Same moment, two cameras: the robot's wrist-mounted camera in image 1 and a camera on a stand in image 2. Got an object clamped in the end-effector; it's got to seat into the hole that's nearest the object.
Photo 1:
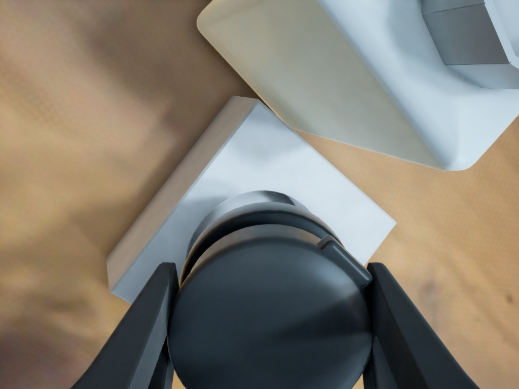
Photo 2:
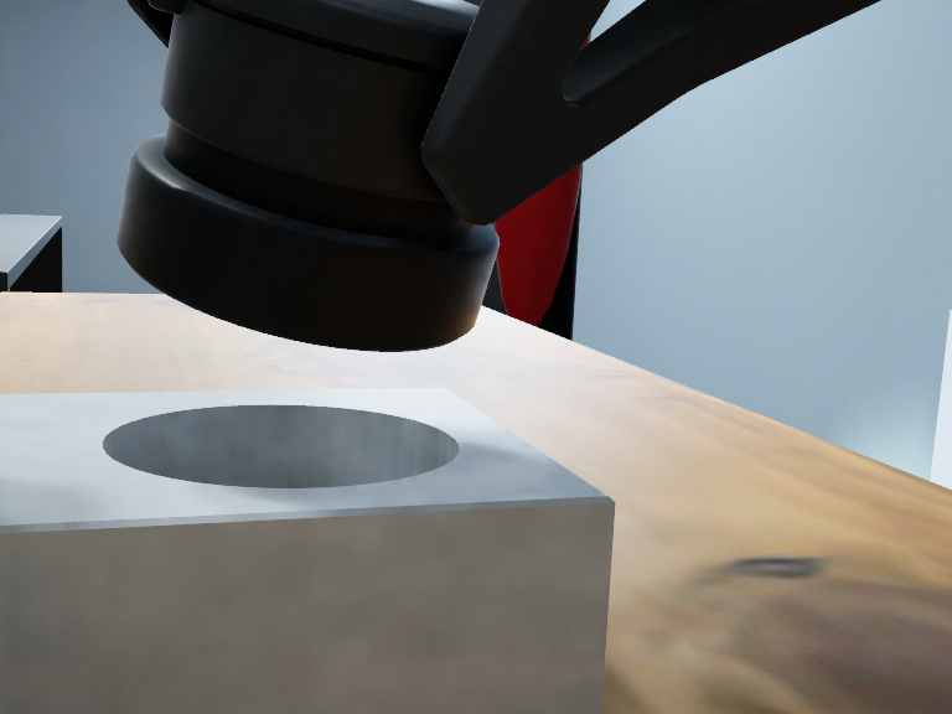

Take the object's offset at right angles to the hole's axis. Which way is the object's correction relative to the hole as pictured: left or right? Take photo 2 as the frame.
Left
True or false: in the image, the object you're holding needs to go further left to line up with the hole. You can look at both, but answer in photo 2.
True
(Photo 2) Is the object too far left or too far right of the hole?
right
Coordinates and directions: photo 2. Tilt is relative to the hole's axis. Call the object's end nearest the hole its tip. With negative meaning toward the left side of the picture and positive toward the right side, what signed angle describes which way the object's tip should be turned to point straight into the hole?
+10.6°
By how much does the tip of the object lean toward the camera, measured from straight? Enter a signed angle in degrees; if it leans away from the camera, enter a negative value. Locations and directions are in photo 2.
-13.0°
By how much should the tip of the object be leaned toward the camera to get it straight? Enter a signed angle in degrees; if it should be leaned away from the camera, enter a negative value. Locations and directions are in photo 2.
13.0°
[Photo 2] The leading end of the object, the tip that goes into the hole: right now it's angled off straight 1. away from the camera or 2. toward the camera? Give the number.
1
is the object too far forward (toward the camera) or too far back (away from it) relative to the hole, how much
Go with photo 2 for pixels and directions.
too far forward, 5 mm
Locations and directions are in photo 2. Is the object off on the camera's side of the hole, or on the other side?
the camera's side
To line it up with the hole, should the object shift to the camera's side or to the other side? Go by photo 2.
the other side
